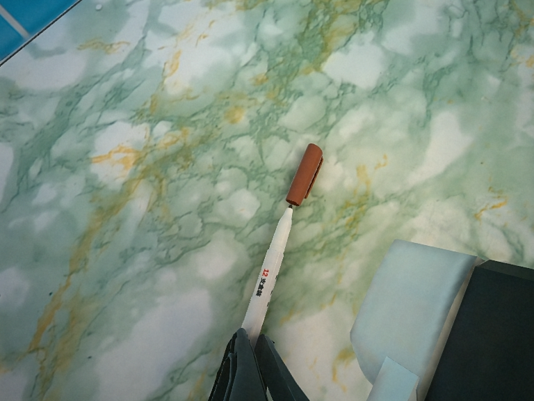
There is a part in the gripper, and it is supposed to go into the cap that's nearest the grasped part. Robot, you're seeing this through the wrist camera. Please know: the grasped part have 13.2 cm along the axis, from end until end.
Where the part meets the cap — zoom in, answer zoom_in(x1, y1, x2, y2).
zoom_in(240, 150, 340, 250)
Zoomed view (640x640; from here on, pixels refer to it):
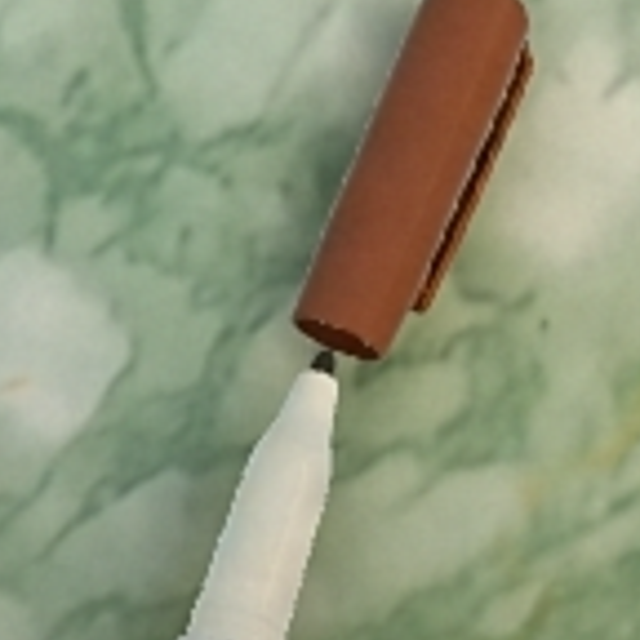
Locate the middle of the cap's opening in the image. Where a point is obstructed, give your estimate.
[337, 339]
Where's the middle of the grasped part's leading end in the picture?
[328, 350]
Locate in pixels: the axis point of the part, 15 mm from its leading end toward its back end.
[284, 485]
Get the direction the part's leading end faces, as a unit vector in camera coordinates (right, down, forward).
[0.32, -0.86, 0.39]
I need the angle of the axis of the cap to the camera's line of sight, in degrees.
76
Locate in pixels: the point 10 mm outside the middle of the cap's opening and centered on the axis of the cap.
[299, 428]
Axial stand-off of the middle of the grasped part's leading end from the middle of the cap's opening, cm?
0.25 cm
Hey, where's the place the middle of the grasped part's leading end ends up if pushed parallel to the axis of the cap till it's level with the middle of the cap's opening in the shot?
[338, 327]
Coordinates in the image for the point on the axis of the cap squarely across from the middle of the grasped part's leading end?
[328, 361]
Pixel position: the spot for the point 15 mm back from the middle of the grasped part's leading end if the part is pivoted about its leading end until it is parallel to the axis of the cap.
[270, 487]
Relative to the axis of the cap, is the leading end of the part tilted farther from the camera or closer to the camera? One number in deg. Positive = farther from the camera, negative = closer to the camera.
11
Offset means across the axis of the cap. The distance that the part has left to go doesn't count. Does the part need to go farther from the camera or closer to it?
Farther from the camera, by 4.9 mm.
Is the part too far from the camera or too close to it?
Too close to the camera, by 4.9 mm.
